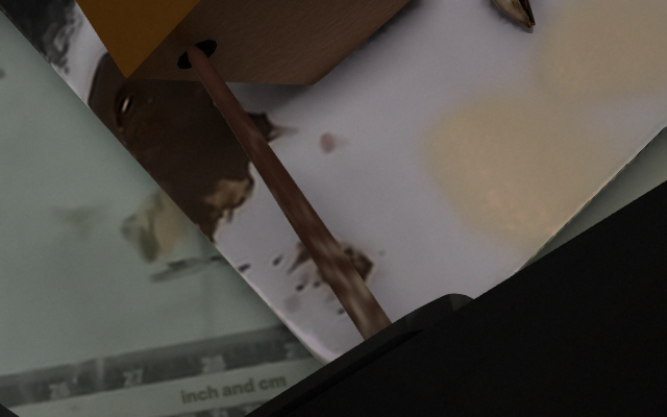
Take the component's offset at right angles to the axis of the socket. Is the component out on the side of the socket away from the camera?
No

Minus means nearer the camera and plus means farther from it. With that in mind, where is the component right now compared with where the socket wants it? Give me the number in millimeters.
-6 mm

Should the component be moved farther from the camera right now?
Yes

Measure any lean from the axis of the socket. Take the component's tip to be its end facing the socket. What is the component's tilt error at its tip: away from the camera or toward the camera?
The tip is off by 4° toward the camera.

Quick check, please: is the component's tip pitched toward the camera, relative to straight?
Yes

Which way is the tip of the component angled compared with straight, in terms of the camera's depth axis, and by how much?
Toward the camera, 4°
